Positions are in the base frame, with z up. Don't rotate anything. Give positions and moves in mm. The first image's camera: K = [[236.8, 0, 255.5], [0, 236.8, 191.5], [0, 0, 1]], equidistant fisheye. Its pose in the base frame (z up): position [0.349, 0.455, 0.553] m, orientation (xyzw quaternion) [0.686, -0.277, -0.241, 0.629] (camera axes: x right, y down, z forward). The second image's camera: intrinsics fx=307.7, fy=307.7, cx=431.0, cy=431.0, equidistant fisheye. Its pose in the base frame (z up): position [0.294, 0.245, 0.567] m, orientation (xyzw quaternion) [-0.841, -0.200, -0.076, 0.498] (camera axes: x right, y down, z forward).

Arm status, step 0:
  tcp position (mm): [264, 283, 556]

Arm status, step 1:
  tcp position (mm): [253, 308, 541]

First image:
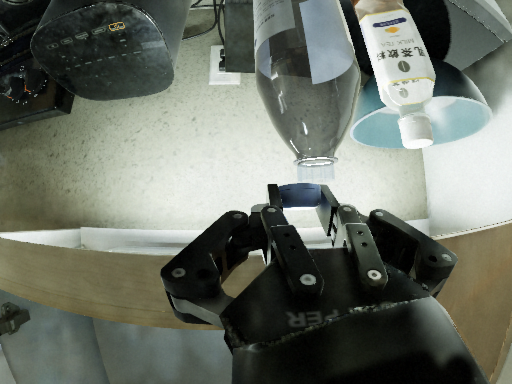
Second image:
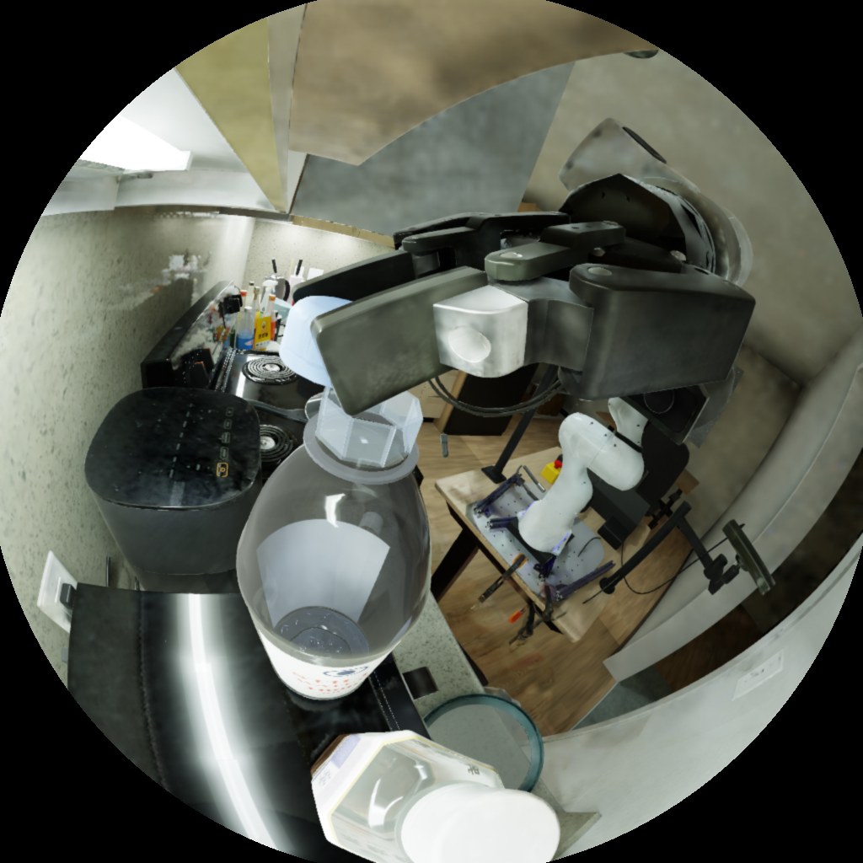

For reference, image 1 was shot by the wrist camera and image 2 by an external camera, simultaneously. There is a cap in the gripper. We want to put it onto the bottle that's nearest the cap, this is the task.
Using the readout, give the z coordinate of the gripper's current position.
541 mm
